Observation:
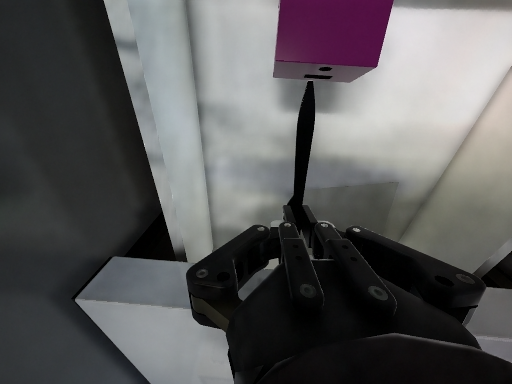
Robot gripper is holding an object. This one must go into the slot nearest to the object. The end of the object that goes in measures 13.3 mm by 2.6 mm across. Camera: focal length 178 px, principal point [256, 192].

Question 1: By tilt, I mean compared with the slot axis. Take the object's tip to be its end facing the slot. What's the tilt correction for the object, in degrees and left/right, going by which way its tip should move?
3° right

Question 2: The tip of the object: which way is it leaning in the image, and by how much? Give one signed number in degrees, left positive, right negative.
3°

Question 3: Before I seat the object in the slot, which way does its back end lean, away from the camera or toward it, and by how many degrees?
Away from the camera, by 2 degrees.

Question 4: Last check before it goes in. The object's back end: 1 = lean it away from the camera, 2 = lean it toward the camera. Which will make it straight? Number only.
2

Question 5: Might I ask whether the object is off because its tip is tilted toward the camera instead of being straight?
Yes

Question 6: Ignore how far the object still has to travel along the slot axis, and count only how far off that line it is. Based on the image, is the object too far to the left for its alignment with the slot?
Yes

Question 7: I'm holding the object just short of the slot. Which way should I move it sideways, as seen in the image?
Right.

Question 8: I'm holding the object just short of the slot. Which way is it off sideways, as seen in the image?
Left.
